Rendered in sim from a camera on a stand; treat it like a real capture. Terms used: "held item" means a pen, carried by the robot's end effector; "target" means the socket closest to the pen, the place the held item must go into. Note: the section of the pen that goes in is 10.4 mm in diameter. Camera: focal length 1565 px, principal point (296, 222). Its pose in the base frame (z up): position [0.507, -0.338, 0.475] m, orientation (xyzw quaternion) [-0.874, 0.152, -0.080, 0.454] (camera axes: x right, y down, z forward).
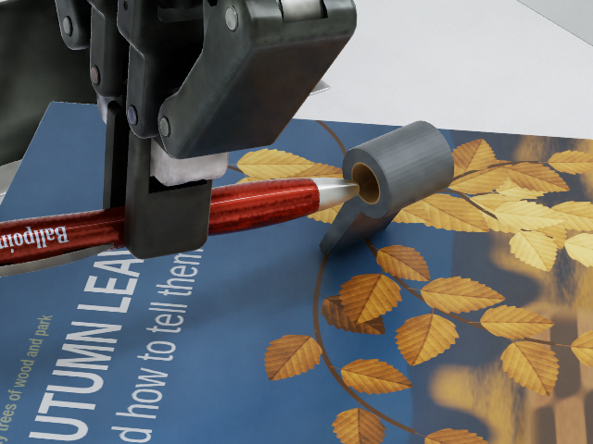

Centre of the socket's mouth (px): (365, 183)
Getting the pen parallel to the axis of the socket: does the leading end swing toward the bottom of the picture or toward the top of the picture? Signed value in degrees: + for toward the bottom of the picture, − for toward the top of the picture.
-12
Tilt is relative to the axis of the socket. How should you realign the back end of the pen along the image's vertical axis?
Tilt it down
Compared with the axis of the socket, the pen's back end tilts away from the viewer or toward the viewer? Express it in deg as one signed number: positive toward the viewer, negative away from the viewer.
-1
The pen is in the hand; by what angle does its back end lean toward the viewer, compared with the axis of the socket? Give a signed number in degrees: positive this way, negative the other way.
-1
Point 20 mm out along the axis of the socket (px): (310, 207)
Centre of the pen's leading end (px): (356, 187)
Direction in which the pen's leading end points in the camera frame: [0.87, -0.16, 0.47]
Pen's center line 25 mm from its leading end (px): (280, 200)
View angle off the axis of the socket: 57°
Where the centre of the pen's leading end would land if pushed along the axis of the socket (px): (362, 185)
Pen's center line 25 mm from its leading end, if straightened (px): (287, 218)
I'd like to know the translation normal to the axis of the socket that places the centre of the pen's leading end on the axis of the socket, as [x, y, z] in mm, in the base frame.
[0.5, -1.4, 1.5]
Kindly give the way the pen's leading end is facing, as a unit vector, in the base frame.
[0.98, 0.15, -0.14]
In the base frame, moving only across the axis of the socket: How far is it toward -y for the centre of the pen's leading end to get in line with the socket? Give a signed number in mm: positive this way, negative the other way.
1.4
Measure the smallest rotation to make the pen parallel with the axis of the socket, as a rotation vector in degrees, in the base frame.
[2, -8, 9]
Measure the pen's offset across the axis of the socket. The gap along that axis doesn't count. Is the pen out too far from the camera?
Yes
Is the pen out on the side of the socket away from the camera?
Yes
